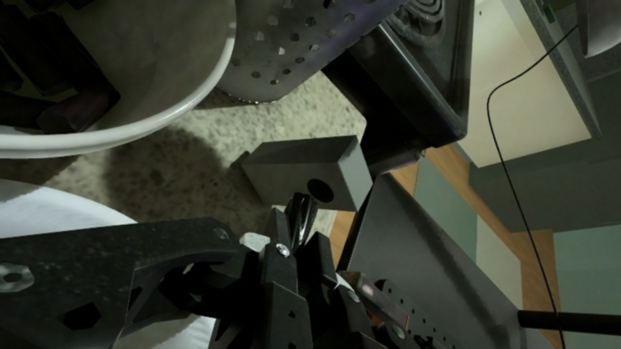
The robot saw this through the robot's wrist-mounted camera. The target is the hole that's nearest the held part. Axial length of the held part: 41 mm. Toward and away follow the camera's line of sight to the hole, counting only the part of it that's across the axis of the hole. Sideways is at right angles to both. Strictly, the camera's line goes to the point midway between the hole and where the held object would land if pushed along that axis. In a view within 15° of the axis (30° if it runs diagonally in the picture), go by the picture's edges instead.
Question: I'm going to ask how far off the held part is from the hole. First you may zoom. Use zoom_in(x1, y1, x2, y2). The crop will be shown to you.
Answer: zoom_in(240, 120, 390, 270)
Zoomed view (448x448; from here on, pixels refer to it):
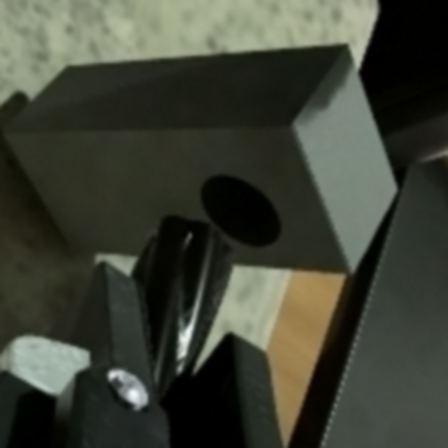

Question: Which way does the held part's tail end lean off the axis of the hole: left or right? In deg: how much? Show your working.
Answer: Leading end at (194, 243)
20 mm back along its center line: (156, 336)
If it were straight, that would be at (134, 327)
The difference has a component of 23.5 px right
At about 6.26 px/mm, that's 23.5 / 6.26 = 3.8 mm
Its tail end leans asin(3.8 / 20) = 11° that way, so its leading end points left
So: Right, 11°

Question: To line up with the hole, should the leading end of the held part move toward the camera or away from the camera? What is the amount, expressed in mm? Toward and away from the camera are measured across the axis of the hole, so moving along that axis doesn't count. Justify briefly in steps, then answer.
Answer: Leading end at (194, 243), hole at (240, 211)
Gap along the axis ≈ 20.8 mm
Pushed straight in, it lands at (247, 168)
Its miss has a component of 39.4 px toward the camera
Scale that way ≈ 3.25 px/mm
Offset = 39.4 / 3.25 = 12.1 mm
So: Away, 12.1 mm

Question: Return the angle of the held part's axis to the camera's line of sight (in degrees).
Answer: 53°

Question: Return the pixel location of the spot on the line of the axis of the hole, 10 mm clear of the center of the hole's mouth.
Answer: (216, 246)

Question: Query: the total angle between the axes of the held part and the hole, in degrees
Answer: 11°

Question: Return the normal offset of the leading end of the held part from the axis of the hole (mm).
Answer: 12.7 mm
